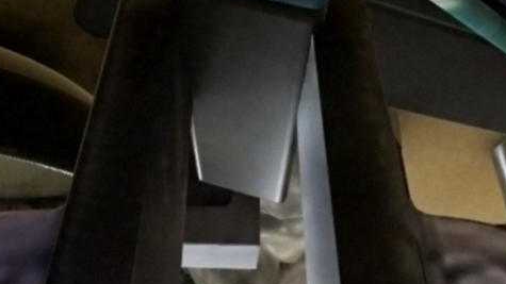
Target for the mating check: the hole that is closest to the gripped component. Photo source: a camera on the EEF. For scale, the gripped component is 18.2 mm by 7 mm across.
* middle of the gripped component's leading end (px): (244, 177)
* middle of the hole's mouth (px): (185, 179)
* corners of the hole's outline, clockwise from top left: (141, 153), (233, 155), (231, 206), (134, 204)
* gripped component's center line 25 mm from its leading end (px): (245, 120)
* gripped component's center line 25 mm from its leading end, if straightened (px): (244, 133)
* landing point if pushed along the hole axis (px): (243, 205)

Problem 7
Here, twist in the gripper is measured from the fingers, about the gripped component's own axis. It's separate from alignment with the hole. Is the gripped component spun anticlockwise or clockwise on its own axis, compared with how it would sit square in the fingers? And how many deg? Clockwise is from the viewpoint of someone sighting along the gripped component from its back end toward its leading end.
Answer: 14 degrees clockwise

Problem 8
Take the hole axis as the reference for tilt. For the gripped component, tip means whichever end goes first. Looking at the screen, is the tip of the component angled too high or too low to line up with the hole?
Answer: Too low

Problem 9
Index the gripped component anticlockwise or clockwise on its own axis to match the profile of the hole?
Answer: anticlockwise

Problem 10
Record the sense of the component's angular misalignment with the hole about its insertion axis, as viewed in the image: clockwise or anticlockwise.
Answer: clockwise

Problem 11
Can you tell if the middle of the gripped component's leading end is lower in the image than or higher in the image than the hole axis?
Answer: lower

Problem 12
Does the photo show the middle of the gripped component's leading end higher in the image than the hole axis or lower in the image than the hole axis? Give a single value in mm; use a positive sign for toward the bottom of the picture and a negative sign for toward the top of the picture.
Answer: 6.3
